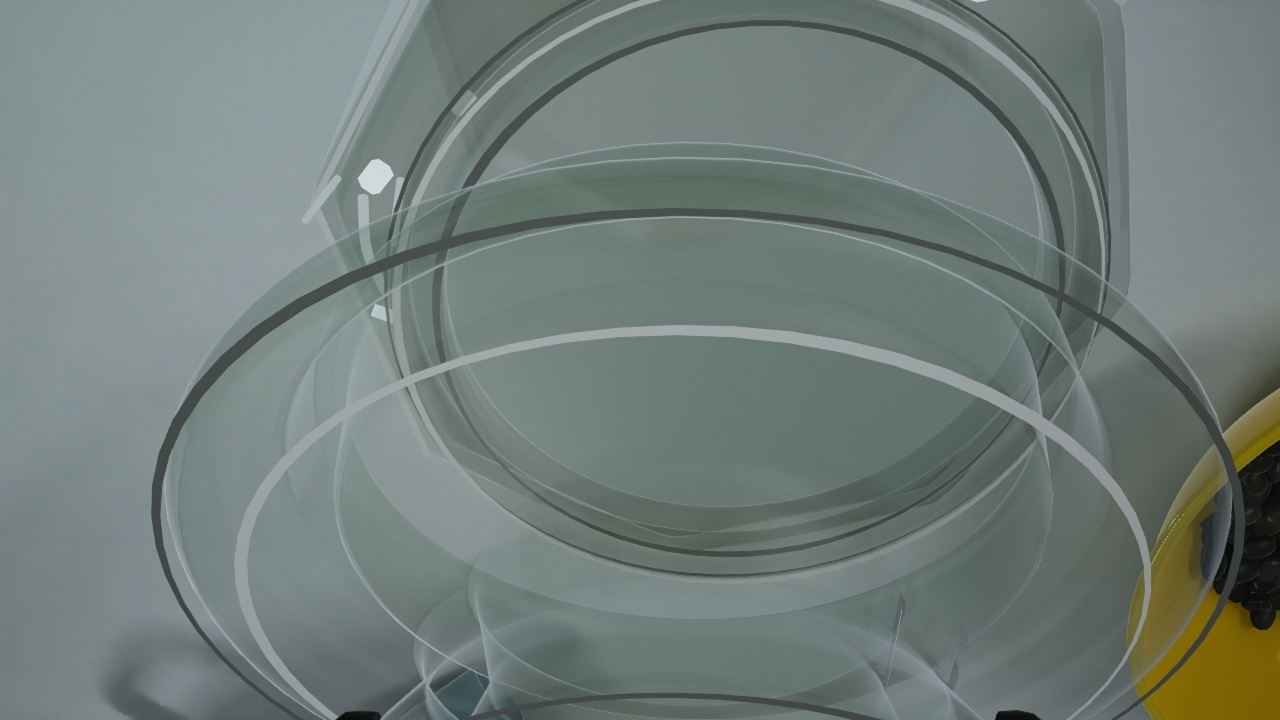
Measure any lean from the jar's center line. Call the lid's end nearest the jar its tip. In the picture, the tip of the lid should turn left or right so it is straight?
left
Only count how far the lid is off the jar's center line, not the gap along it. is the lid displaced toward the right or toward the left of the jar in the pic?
toward the left
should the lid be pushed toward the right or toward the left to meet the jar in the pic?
toward the right
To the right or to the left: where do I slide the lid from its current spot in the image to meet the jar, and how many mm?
To the right, 8.8 mm
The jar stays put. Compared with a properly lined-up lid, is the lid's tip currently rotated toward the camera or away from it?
The tip is rotated 11.6° toward the camera.
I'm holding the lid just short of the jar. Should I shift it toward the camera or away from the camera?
I should shift it away from the camera.
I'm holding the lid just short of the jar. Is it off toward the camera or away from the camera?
It's off toward the camera.
